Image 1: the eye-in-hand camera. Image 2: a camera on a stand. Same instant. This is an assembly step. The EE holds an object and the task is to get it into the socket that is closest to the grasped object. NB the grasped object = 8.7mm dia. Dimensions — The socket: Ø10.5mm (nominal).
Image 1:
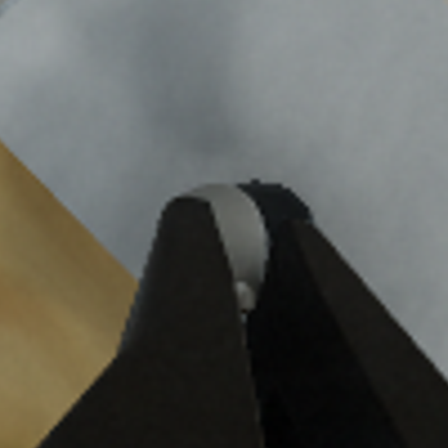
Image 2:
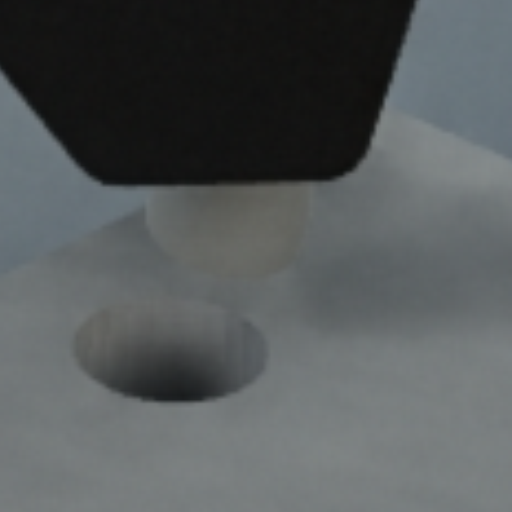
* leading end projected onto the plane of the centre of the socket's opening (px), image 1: (216, 202)
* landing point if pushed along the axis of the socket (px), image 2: (219, 310)
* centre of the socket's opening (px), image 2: (170, 348)
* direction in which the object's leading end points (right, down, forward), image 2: [-0.18, 0.80, 0.57]
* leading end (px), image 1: (213, 231)
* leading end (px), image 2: (224, 224)
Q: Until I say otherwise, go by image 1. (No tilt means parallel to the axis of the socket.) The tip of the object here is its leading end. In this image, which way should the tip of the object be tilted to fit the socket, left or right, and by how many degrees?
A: Right, 11 degrees
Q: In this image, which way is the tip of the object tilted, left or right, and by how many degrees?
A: Left, 11 degrees
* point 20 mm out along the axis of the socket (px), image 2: (187, 10)
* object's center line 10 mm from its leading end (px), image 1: (230, 275)
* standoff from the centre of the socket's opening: 5.4 mm
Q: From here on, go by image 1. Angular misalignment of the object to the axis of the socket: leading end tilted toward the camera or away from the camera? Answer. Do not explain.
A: away
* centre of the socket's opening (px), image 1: (259, 234)
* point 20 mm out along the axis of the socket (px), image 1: (250, 353)
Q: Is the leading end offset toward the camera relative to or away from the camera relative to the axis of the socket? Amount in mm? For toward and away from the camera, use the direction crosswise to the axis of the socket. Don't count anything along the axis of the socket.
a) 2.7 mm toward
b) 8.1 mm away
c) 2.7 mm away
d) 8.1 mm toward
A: a
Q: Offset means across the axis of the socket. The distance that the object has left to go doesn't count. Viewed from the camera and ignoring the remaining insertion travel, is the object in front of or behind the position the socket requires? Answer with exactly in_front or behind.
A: in_front
